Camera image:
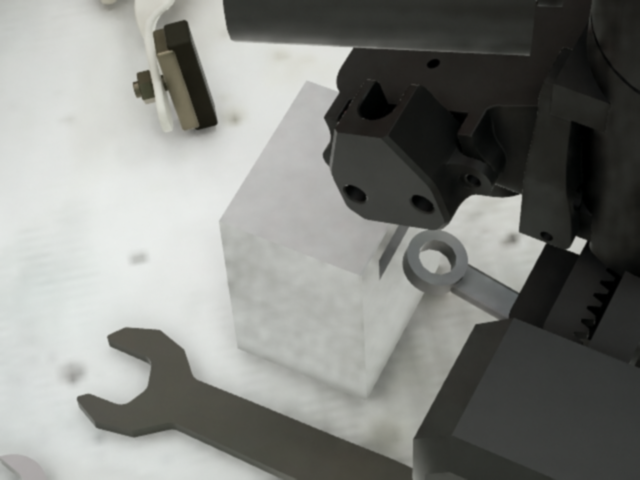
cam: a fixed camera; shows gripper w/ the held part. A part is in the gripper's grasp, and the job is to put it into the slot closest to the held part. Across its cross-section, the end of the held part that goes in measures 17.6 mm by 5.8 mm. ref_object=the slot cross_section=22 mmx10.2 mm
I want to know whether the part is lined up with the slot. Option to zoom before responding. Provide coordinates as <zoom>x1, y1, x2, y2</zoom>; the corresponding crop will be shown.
<zoom>320, 150, 510, 340</zoom>
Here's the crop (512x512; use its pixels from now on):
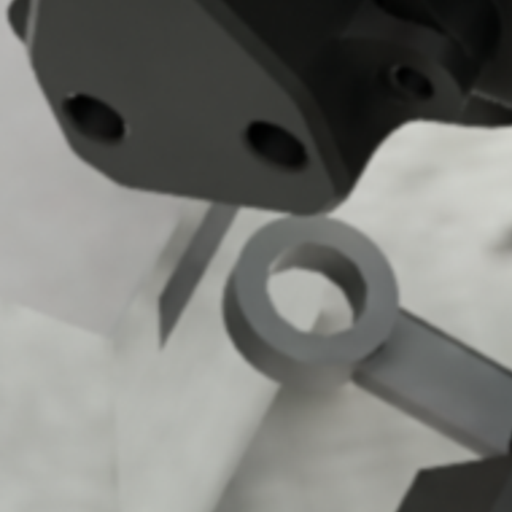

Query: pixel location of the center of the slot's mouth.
(204, 244)

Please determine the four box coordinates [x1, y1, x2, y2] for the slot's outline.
[158, 138, 247, 351]

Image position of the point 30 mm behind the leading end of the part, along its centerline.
(489, 400)

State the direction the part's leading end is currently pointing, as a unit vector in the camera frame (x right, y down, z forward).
[-0.87, -0.49, 0.07]

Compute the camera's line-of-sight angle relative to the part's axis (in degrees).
88°

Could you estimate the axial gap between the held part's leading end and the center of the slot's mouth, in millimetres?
3.9 mm

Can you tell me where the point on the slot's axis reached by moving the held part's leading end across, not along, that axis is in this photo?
(238, 257)

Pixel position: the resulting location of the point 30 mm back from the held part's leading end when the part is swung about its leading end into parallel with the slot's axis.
(503, 360)

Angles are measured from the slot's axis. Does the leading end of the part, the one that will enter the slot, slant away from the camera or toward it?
toward

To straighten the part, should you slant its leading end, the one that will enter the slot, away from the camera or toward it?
away
